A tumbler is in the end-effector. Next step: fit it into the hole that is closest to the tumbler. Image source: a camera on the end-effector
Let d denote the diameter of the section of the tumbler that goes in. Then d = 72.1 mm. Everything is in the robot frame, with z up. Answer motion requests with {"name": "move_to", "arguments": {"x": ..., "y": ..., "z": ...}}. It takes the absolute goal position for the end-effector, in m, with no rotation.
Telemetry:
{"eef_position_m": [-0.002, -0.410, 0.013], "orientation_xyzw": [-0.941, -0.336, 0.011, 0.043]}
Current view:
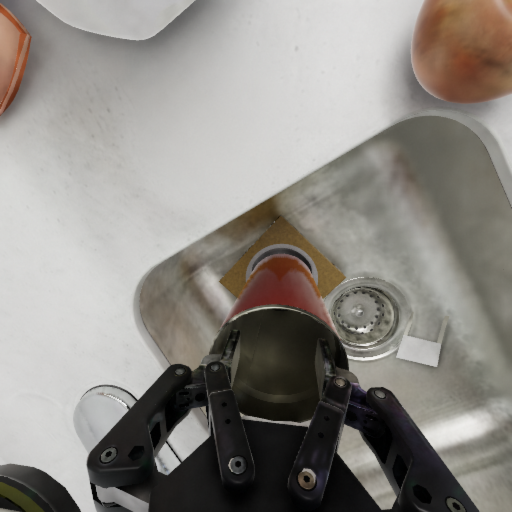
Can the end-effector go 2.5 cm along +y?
{"name": "move_to", "arguments": {"x": -0.002, "y": -0.385, "z": 0.013}}
